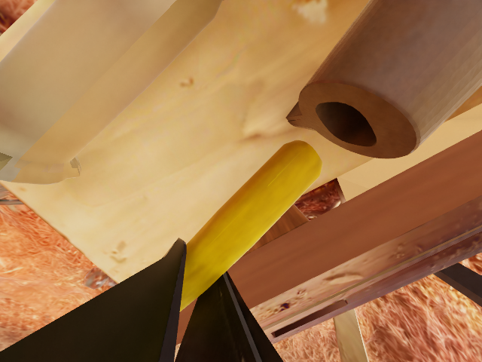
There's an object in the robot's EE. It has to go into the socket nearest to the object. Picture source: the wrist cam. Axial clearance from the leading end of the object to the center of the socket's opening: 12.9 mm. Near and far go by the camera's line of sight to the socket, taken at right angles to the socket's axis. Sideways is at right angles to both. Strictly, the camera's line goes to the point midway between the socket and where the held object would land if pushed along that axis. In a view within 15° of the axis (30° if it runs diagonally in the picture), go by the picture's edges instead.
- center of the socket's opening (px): [343, 125]
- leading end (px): [309, 151]
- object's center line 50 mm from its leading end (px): [239, 223]
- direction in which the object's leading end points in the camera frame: [0.69, -0.72, -0.08]
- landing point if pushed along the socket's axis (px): [328, 129]
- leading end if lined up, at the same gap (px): [320, 152]

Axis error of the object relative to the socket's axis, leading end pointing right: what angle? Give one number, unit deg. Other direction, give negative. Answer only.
4

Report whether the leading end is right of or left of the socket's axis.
left

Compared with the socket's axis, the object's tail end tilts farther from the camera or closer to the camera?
closer

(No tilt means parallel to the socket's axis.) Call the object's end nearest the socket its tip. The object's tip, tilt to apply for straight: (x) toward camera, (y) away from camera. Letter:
x

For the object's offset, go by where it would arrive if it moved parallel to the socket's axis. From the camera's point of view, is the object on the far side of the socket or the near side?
The far side
